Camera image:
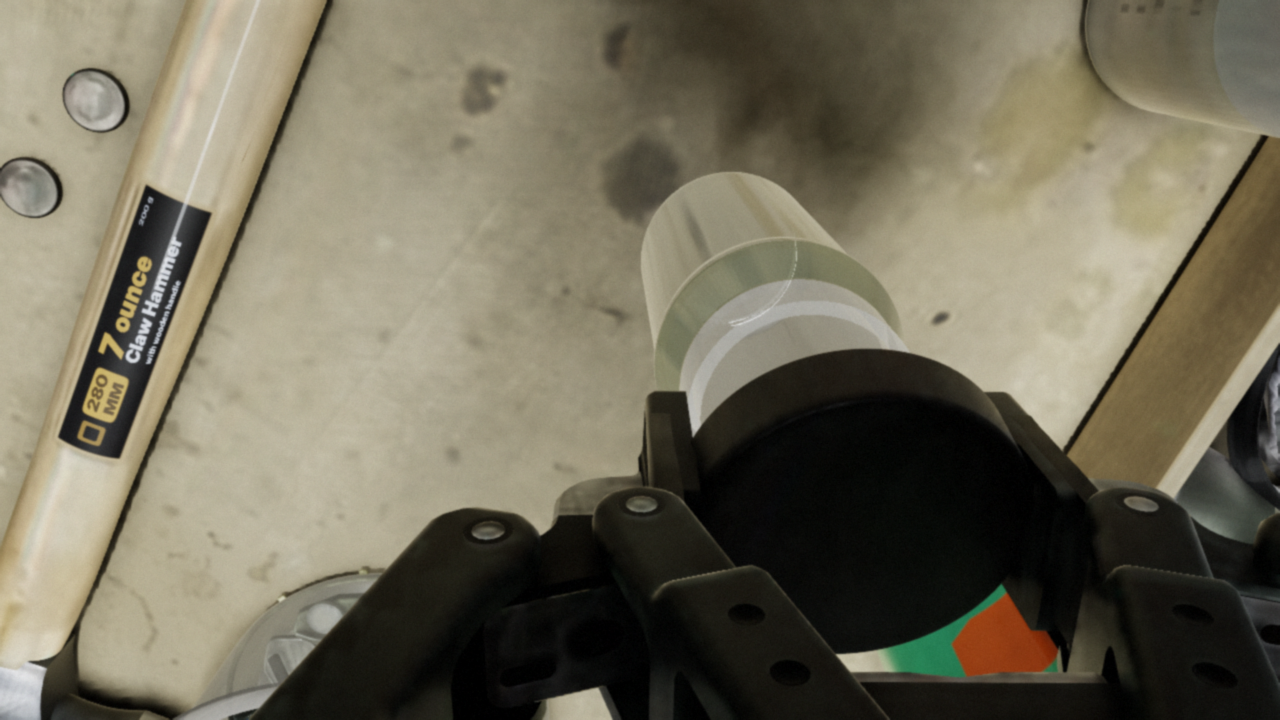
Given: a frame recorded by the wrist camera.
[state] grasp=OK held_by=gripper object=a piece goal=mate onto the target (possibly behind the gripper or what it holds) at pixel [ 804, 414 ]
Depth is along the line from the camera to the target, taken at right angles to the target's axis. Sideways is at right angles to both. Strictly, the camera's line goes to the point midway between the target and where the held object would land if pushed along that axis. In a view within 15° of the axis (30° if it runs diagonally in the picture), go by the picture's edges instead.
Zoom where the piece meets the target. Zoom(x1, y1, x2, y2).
zoom(540, 140, 1080, 680)
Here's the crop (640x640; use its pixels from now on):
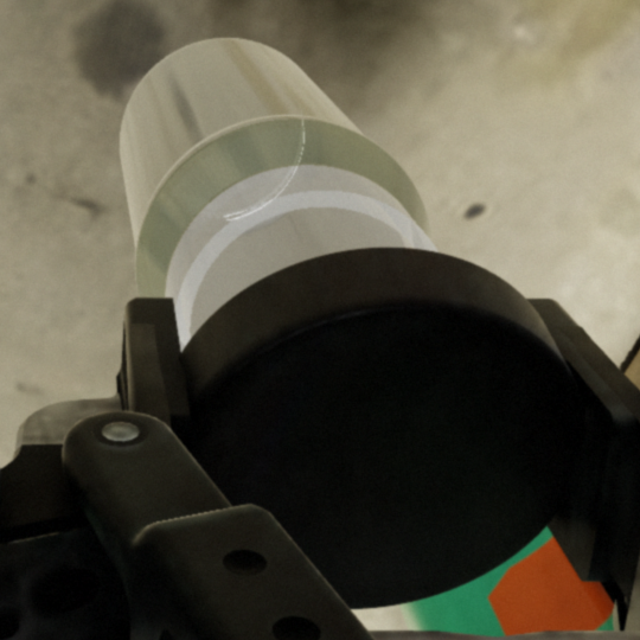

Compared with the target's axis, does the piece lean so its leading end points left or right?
Right

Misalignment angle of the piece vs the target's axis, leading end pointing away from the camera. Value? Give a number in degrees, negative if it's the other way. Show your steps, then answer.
If it were straight, the piece would be seen about 31° from end-on
It's seen about 43° from end-on
Its rear end leans 43 - 31 = 12° farther from the camera, so its leading end points closer to the camera
Answer: -12

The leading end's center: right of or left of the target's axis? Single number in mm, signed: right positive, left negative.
0.2

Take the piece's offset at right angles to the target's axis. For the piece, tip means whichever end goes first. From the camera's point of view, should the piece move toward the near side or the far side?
Toward the near side.

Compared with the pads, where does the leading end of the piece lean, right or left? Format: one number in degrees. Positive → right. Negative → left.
-1

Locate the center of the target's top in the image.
(313, 325)

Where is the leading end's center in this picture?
(358, 410)

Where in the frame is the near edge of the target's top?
(254, 205)

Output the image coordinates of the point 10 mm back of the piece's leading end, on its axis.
(375, 465)

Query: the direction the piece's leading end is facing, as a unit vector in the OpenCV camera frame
[-0.03, -0.56, 0.83]

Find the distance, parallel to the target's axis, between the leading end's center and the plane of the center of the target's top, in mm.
20.9 mm

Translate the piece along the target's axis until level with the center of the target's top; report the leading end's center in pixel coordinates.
(323, 340)
